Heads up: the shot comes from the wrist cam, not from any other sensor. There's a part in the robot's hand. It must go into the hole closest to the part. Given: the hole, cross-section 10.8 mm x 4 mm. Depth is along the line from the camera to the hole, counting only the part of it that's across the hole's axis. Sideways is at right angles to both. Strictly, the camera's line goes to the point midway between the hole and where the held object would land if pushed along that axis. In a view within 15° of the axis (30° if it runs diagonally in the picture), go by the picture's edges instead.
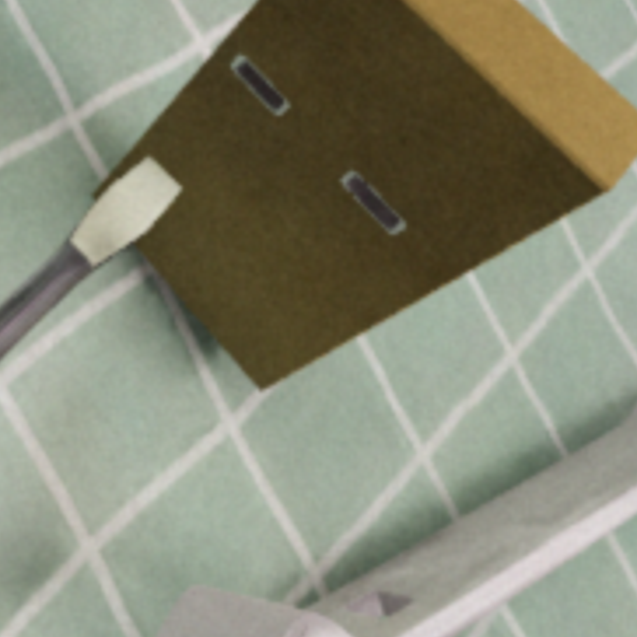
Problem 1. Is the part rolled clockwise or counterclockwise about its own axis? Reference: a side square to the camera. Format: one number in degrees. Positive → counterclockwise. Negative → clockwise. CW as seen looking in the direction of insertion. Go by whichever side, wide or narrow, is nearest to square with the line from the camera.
4

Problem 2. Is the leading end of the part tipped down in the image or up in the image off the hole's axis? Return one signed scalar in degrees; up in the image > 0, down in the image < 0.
4

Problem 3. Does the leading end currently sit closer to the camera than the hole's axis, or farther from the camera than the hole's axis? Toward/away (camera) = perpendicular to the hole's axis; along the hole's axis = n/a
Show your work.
Leading end at [164, 173], hole at [259, 85]
Gap along the axis ≈ 27.3 mm
Pushed straight in, it lands at [257, 99]
Its miss has a component of 11.2 px farther from the camera
Scale that way ≈ 3.83 px/mm
Offset = 11.2 / 3.83 = 2.9 mm
Answer: Farther

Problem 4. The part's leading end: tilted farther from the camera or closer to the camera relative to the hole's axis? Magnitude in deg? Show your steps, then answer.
If it were straight, the part would be seen about 53° from end-on
It's seen about 47° from end-on
Its tail end leans 53 - 47 = 6° closer to the camera, so its leading end points farther from the camera
Answer: Farther, 6°
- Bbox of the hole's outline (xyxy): [233, 57, 286, 112]
